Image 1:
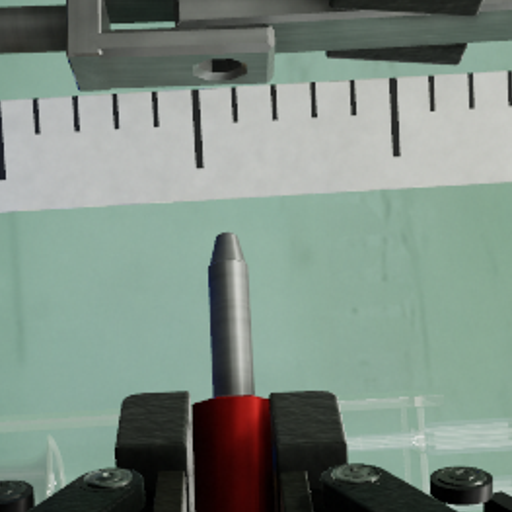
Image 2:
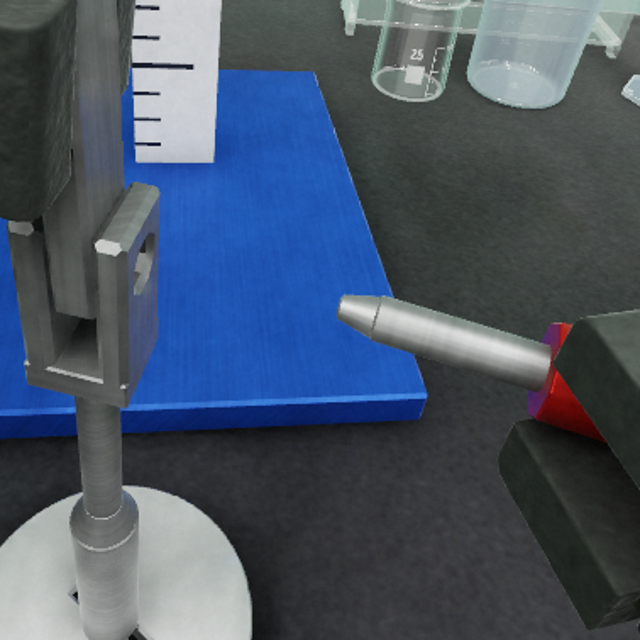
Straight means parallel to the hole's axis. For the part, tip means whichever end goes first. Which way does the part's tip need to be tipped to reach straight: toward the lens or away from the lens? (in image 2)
Toward the lens, by 5°.
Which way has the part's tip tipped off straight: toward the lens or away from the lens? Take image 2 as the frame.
Away from the lens, by 5°.
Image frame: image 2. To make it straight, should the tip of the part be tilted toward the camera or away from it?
The tip should be tilted 5° toward the camera.
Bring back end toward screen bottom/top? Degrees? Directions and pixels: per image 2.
Toward screen top, 4°
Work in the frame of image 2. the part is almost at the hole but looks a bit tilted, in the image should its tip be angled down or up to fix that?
its tip should be angled down.
